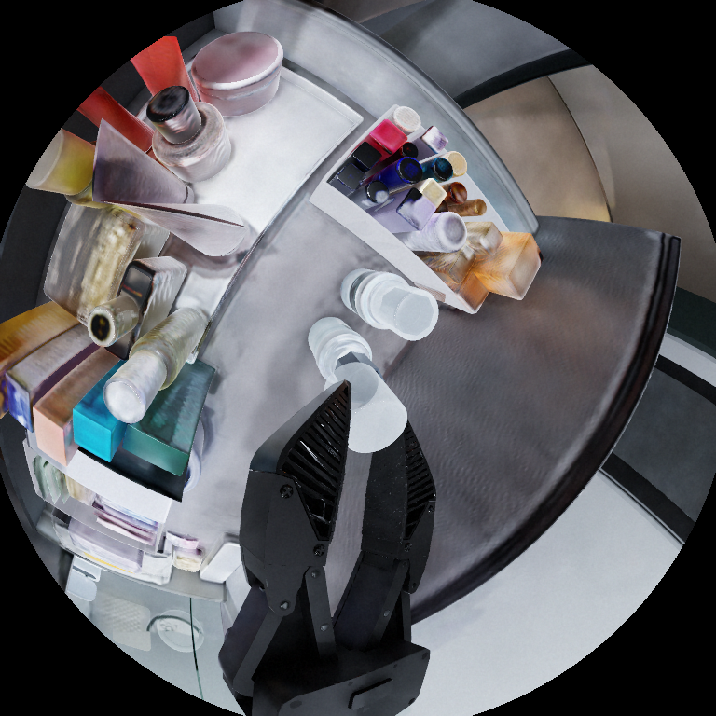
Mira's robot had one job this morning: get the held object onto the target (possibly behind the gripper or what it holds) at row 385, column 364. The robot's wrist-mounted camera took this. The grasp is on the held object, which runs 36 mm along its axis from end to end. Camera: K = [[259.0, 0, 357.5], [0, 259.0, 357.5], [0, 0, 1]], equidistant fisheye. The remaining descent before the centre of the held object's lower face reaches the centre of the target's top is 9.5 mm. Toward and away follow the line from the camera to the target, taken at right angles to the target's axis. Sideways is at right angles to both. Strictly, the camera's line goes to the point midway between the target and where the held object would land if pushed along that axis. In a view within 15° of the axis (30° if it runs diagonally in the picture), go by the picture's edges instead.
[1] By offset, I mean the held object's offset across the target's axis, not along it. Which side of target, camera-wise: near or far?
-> Near.

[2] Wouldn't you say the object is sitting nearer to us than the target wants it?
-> Yes

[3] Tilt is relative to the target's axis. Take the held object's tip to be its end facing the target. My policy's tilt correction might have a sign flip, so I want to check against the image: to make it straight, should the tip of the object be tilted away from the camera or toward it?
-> The tip should be tilted away from the camera.

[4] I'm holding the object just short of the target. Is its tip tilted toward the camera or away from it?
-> Toward the camera.

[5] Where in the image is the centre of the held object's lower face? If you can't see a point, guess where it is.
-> [352, 387]

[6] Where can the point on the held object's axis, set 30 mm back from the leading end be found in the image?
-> [372, 421]

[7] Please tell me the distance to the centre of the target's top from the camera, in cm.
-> 15.8 cm

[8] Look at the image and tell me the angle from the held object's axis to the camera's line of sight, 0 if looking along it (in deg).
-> 37°

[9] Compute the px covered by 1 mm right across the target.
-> 1.6

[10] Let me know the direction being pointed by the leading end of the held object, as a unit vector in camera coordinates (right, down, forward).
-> [-0.33, -0.43, 0.84]

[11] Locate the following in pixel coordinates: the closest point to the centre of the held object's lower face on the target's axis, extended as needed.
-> [370, 393]

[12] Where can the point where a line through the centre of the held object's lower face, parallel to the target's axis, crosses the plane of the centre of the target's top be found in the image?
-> [346, 380]
